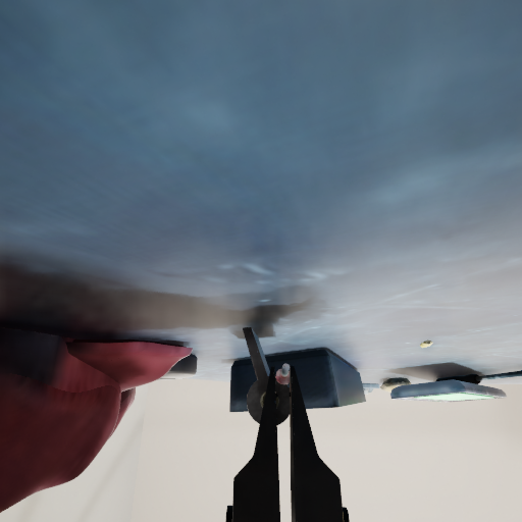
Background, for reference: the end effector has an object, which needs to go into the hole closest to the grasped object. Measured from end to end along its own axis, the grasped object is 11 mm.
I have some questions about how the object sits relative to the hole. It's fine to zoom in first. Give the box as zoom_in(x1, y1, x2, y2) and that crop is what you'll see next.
zoom_in(230, 310, 340, 420)
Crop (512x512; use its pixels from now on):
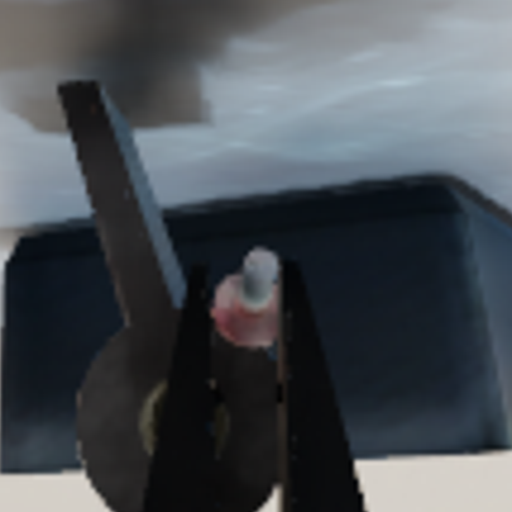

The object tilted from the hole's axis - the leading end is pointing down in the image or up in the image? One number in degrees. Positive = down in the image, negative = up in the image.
18

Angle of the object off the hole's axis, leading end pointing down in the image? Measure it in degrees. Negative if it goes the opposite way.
18

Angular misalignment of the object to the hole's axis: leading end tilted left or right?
Left

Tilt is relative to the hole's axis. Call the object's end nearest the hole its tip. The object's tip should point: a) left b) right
b

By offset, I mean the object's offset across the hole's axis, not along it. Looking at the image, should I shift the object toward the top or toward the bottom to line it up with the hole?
Shift it toward the bottom of the image.

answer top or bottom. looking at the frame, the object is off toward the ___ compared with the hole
top

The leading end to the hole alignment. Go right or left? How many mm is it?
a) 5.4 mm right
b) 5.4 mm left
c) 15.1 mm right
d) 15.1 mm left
b

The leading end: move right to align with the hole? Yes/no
No

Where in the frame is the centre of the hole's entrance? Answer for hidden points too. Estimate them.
(183, 422)

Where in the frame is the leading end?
(248, 316)

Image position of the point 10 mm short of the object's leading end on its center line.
(260, 268)

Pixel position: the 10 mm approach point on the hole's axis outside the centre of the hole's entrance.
(173, 424)

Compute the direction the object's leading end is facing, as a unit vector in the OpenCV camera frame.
[-0.04, 0.64, 0.77]

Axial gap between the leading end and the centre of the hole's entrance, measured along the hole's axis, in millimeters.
Unclear when looking along the axis: about 0 to 10 mm. A look from the side would help.

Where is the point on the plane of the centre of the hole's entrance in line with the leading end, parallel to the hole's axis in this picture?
(249, 318)
